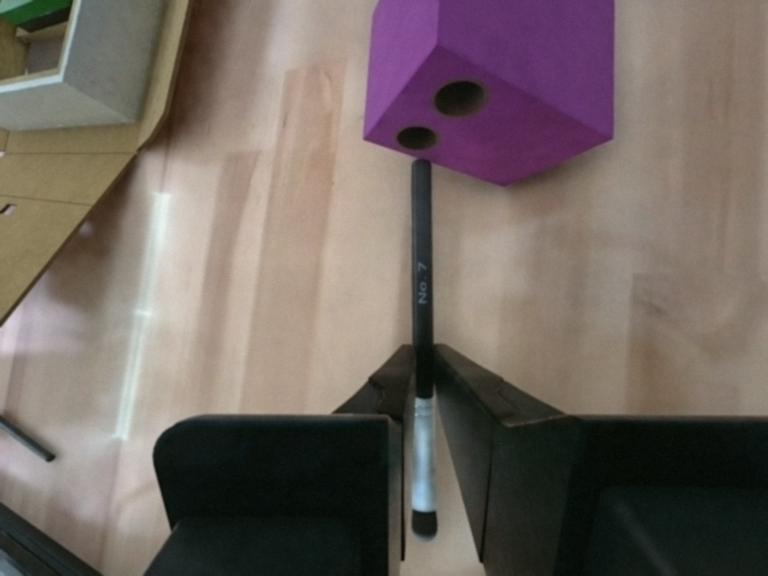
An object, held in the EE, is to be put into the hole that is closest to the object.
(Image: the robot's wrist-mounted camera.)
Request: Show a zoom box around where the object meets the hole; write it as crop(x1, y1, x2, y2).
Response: crop(350, 70, 510, 230)
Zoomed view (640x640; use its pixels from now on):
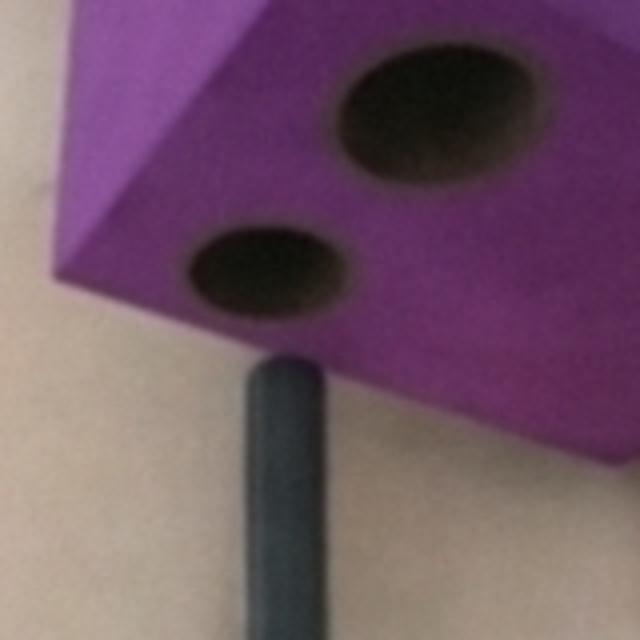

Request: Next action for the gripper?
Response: Tilt the object's tail end 4° to the left and 9° nearer to the camera, pivoting on its leading end. Move the object 3 mm nearer to the camera. Then guide it straight in.
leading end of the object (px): x=284, y=356
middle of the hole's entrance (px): x=267, y=275
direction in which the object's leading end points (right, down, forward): [-0.02, -1.00, -0.07]

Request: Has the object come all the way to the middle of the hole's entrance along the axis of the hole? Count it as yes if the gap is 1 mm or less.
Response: no
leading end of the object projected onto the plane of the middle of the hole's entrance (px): x=287, y=295
